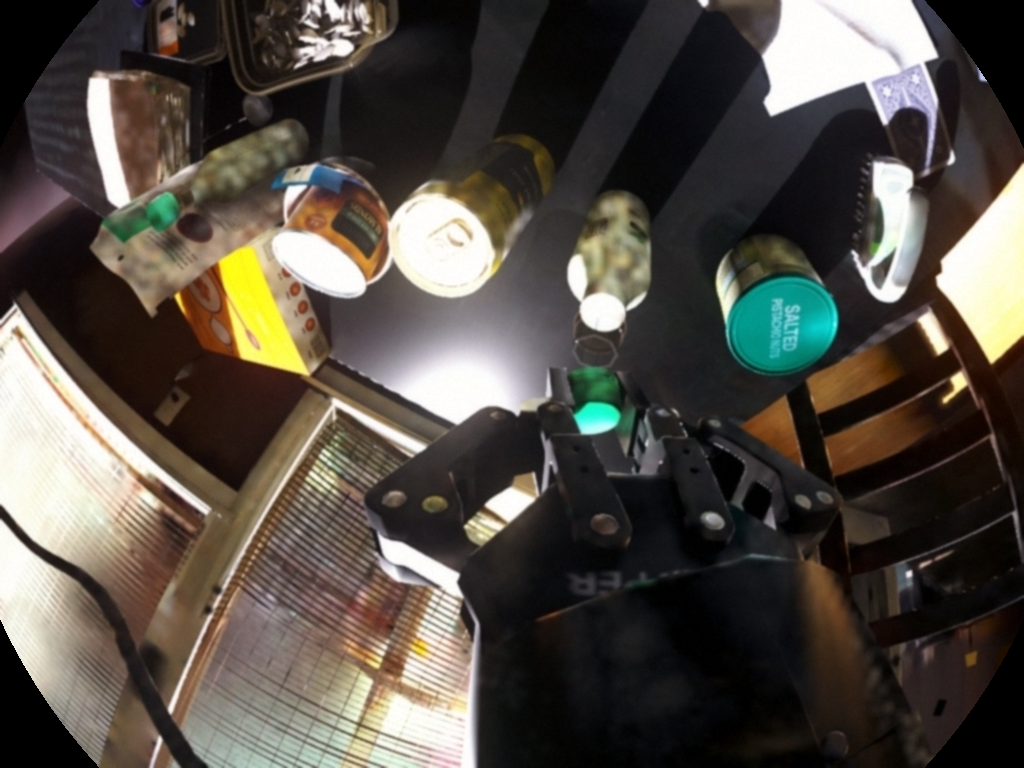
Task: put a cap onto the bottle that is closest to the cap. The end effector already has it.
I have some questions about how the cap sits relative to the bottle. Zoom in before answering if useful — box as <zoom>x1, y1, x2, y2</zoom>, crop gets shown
<zoom>530, 310, 650, 430</zoom>
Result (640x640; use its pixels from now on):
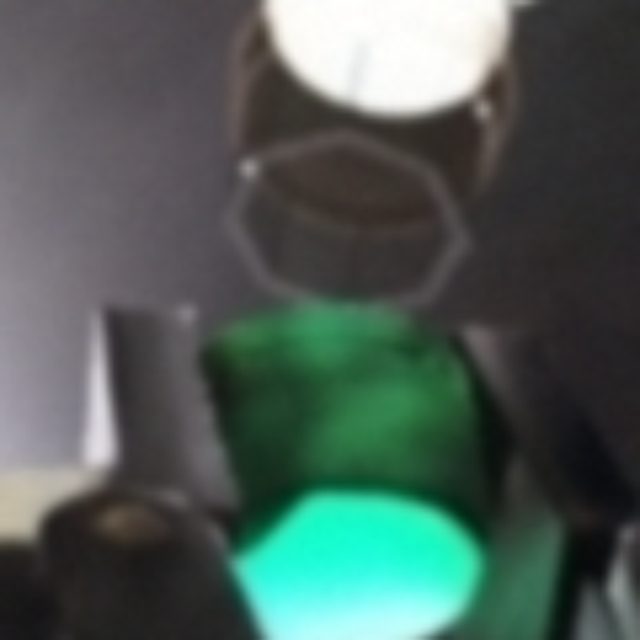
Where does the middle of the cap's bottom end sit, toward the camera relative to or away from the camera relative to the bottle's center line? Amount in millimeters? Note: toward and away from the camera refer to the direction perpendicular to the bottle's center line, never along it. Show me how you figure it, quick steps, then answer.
Leading end at (318, 404), bottle at (343, 227)
Gap along the axis ≈ 9.9 mm
Pushed straight on, it lands at (335, 321)
Its miss has a component of 93.5 px away from the camera
Scale that way ≈ 8.68 px/mm
Offset = 93.5 / 8.68 = 10.8 mm
Final answer: Away, 10.8 mm
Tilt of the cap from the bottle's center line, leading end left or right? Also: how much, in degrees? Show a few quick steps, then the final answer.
Leading end at (318, 404)
10 mm back along its center line: (328, 502)
If it were straight, that would be at (300, 493)
The difference has a component of 29.0 px right
At about 12.49 px/mm, that's 29.0 / 12.49 = 2.3 mm
Its back end leans asin(2.3 / 10) = 13° that way, so its leading end points left
Final answer: Left, 13°
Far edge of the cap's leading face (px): (297, 494)
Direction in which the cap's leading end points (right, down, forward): [0.05, -0.78, 0.63]
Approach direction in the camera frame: [0.28, -0.71, 0.65]
